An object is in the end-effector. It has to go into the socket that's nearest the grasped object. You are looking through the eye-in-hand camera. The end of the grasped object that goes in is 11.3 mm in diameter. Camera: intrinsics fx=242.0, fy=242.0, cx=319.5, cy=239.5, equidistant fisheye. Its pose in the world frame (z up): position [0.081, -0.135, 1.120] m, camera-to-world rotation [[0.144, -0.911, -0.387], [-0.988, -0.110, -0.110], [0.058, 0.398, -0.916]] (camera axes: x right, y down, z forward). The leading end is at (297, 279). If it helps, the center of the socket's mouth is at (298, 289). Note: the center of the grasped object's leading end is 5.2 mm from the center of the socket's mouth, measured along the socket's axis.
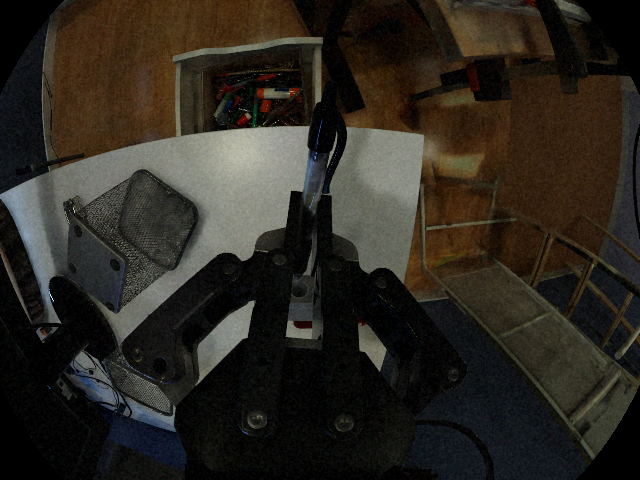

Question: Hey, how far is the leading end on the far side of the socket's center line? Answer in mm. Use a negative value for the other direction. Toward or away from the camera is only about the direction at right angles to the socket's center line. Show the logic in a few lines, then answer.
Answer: Leading end at (297, 279), socket at (298, 289)
Gap along the axis ≈ 5.2 mm
Pushed straight in, it lands at (296, 282)
Its miss has a component of 5.9 px away from the camera
Scale that way ≈ 1.1 px/mm
Offset = 5.9 / 1.1 = 5.4 mm
Answer: 5.4
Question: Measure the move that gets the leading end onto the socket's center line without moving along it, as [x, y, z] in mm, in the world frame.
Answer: [-2.7, -1.9, 4.9]
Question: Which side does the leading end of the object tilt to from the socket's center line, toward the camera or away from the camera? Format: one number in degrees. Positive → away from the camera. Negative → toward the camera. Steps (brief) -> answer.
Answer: If it were straight, the object would be seen about 29° from end-on
It's seen about 28° from end-on
Its rear end leans 29 - 28 = 1° toward the camera, so its leading end points away from the camera
Answer: 1
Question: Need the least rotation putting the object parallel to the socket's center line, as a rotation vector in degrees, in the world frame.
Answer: [0, 1, 0]
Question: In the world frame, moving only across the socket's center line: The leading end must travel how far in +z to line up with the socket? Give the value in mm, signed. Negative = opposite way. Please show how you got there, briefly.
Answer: Move right ≈ 2.4 mm, along [-0.04, -1.00, 0.07]
Move away from the camera ≈ -5.4 mm, along [0.47, -0.08, -0.88]
z: 2.4 × 0.07 + -5.4 × -0.88 = 4.9 mm
Answer: 4.9
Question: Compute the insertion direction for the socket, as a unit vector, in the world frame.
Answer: [-0.88, 0.00, -0.48]
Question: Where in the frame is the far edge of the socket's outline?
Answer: (300, 281)
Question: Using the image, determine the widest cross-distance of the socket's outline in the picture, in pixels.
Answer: 18
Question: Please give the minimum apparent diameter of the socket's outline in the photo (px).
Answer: 16
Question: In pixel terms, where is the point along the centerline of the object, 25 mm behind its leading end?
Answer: (299, 263)
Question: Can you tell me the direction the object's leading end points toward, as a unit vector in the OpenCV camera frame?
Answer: [-0.15, 0.60, 0.78]
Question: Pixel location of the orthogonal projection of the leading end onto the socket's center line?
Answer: (299, 286)
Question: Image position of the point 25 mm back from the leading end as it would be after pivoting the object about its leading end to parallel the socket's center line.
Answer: (300, 262)
